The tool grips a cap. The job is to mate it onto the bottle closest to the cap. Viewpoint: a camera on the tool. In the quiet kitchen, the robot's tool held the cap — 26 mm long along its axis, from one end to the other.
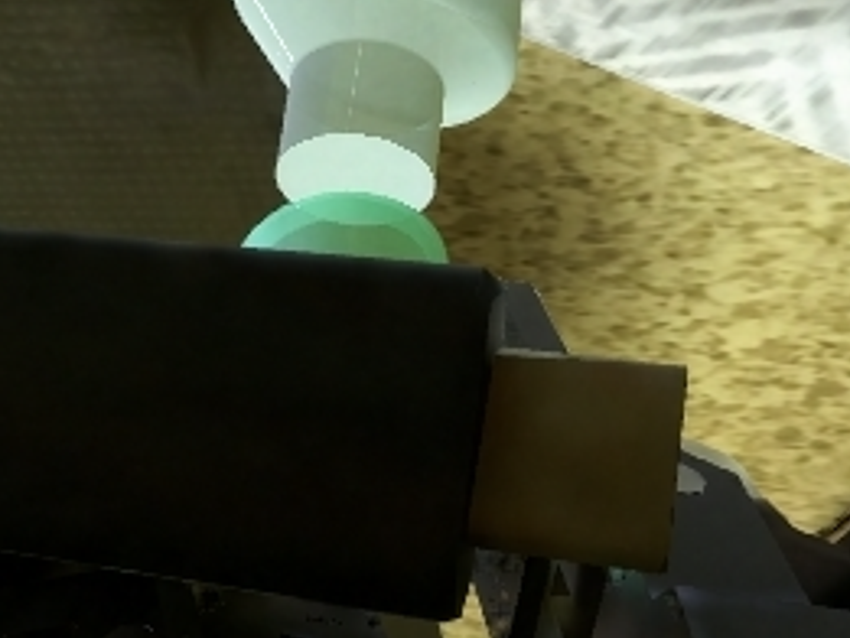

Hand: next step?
Tilt the cap's rear end 9.8° left and 15.9° away from the camera, pivoting on its leading end. Shift the cap 2 mm away from the camera. Then push it straight on.
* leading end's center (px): (339, 270)
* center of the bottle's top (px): (354, 181)
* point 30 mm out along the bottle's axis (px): (323, 420)
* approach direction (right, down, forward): [0.19, -0.85, 0.50]
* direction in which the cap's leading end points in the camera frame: [0.03, -0.69, 0.73]
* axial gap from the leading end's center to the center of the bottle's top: 13 mm
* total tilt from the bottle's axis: 18.6°
